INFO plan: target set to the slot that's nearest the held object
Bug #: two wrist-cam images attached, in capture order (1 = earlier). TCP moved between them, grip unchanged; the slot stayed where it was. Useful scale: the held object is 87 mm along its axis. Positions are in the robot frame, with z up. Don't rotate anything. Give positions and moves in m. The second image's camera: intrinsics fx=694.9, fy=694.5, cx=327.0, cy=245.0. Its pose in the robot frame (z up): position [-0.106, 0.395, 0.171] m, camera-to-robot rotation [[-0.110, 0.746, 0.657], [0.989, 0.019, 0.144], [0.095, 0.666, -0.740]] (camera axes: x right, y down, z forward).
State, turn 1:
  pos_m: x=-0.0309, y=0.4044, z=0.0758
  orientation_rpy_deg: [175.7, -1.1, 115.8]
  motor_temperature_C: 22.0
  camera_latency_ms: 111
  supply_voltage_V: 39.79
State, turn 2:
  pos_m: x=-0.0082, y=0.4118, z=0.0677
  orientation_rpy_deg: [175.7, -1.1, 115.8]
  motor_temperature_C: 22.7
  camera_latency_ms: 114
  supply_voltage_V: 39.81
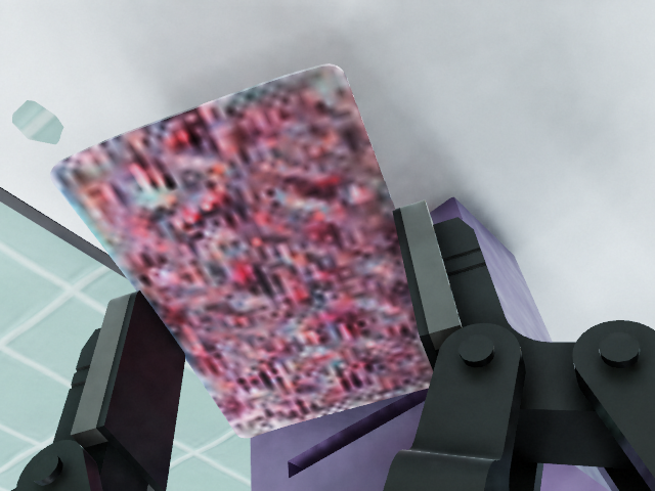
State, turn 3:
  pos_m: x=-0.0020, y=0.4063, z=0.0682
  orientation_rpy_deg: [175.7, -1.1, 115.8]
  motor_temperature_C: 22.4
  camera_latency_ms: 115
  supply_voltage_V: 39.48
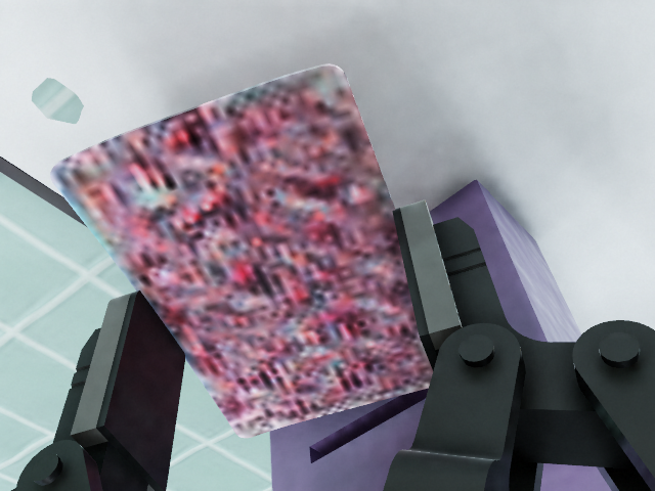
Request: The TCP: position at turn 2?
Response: x=-0.0082, y=0.4118, z=0.0677
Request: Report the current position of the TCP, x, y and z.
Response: x=-0.0020, y=0.4063, z=0.0682
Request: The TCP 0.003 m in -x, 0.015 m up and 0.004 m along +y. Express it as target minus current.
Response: x=-0.0030, y=0.0040, z=0.0150
